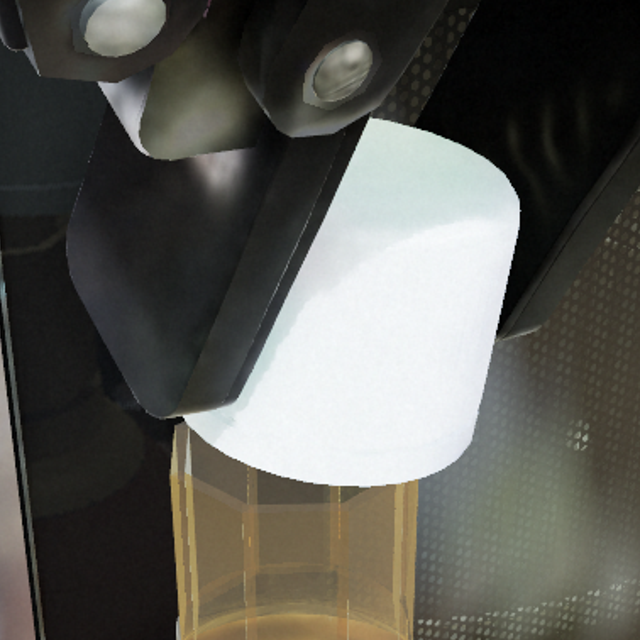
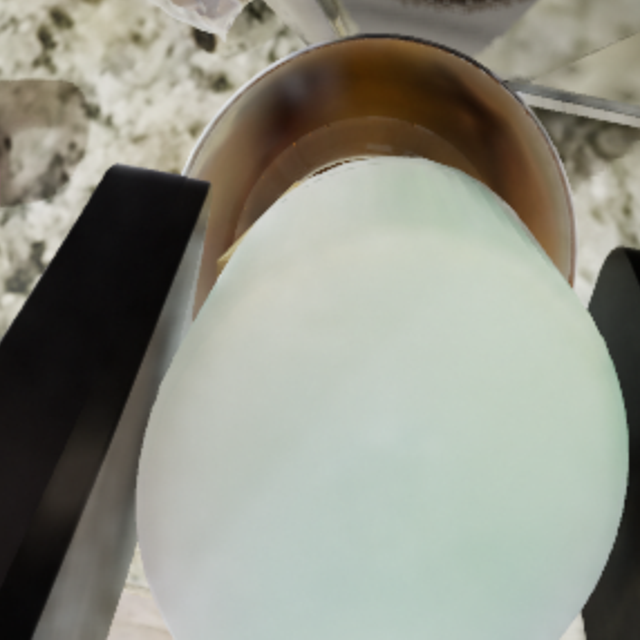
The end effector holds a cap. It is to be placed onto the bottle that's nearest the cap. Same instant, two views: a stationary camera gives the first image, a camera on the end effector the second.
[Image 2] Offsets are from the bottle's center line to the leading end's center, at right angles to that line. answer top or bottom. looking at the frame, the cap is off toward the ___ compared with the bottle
bottom
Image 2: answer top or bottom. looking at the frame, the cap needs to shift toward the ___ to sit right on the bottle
top
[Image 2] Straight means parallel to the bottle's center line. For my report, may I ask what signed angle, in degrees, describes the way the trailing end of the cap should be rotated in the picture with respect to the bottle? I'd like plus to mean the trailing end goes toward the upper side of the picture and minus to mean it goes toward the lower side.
+6°
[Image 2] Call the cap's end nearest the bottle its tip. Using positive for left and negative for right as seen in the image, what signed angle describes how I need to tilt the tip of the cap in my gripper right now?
-5°
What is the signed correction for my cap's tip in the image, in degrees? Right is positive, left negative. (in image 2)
5°
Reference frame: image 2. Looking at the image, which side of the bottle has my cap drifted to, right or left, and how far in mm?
Right, 3.5 mm
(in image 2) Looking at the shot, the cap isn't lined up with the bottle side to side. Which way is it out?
Right
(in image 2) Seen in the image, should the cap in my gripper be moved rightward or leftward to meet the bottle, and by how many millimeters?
Leftward, 3.5 mm
